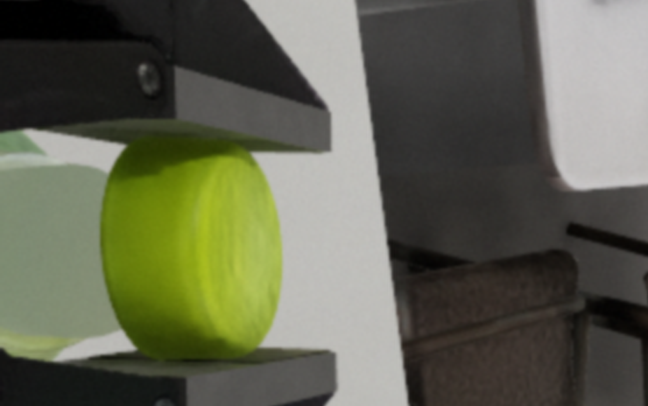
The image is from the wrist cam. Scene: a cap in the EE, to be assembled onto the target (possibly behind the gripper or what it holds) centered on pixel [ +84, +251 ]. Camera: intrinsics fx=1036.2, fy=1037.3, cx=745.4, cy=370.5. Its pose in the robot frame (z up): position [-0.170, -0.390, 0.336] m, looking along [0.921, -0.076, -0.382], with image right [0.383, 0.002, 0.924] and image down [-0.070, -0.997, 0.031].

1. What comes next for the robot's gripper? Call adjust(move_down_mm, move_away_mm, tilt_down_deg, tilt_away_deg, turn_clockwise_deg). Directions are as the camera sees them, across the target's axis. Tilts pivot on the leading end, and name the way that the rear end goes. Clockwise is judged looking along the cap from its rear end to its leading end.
adjust(0.1, 4.6, -1, -27, 0)
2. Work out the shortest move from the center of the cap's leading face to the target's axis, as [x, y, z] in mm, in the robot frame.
[4.6, 0.2, 0.0]
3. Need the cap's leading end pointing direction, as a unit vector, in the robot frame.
[-0.45, 0.00, -0.89]
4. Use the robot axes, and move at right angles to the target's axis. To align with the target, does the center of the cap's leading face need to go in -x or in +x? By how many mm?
+x, 4.6 mm
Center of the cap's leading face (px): (160, 249)
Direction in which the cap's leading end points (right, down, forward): [-1.00, 0.01, -0.08]
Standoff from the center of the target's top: 22.0 mm
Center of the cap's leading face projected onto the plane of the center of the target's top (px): (53, 251)
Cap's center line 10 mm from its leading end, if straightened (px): (212, 248)
